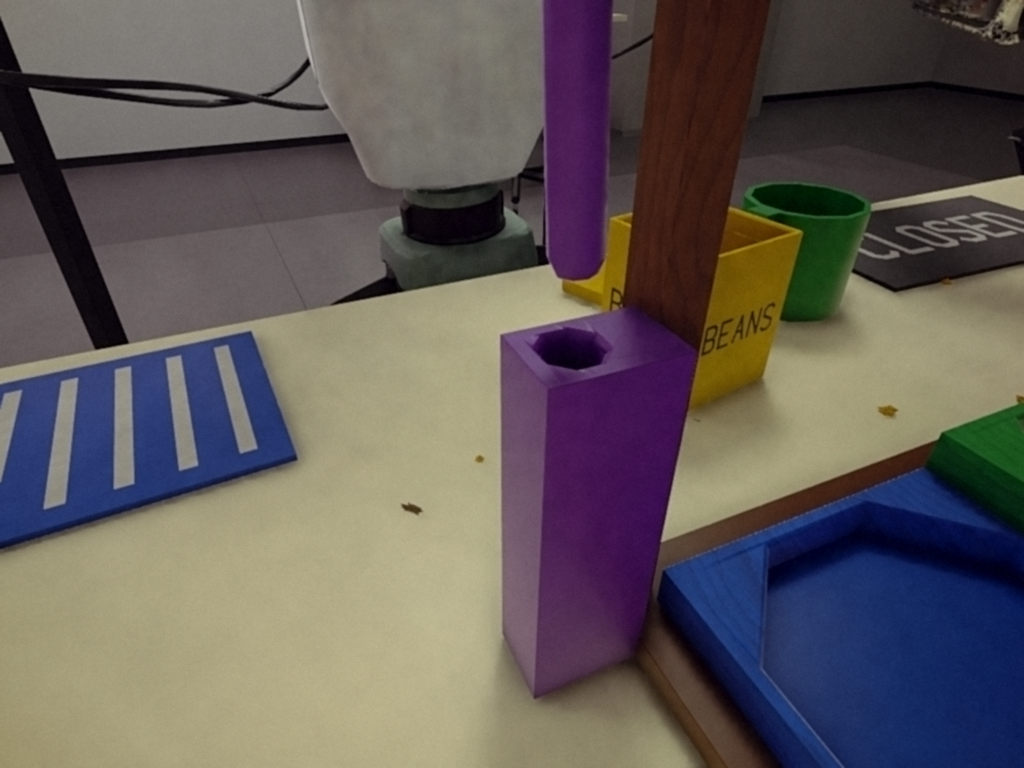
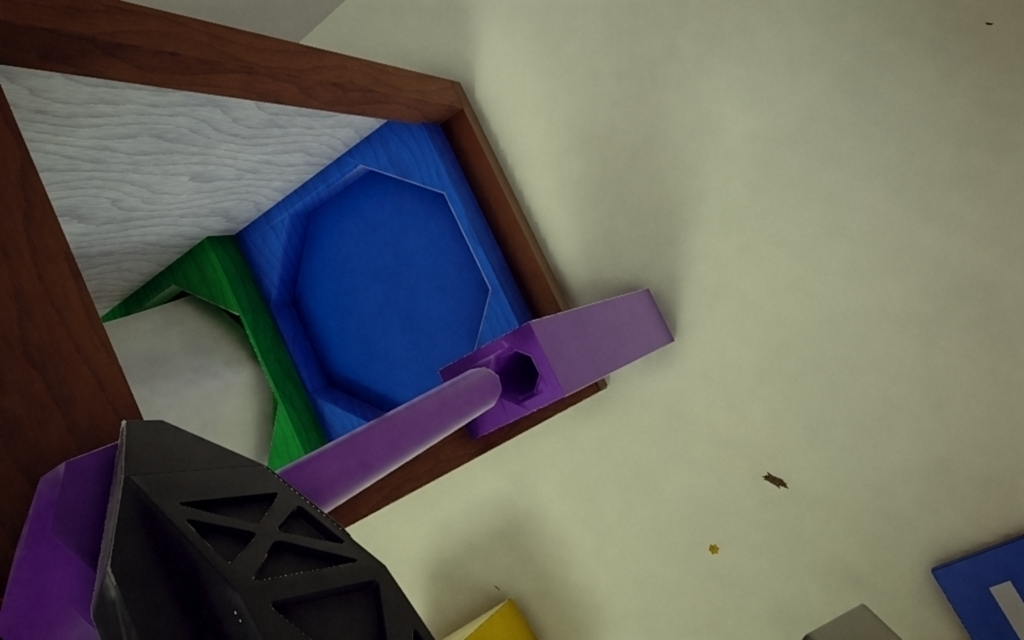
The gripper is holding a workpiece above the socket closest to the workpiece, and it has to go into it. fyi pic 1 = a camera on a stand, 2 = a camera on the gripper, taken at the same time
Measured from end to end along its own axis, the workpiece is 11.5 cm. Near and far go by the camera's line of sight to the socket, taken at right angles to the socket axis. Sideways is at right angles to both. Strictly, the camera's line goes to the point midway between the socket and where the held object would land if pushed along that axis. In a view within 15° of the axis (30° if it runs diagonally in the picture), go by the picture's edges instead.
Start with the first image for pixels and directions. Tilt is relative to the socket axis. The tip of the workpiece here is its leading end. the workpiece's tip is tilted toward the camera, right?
yes

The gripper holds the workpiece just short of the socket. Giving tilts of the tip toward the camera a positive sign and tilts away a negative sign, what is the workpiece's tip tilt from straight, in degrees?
+3.0°

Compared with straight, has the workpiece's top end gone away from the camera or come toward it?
Away

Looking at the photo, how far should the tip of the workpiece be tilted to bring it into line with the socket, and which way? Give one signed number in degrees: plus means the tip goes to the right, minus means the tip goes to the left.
-3.5°

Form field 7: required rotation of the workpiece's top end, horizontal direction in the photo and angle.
Right, 3.5°
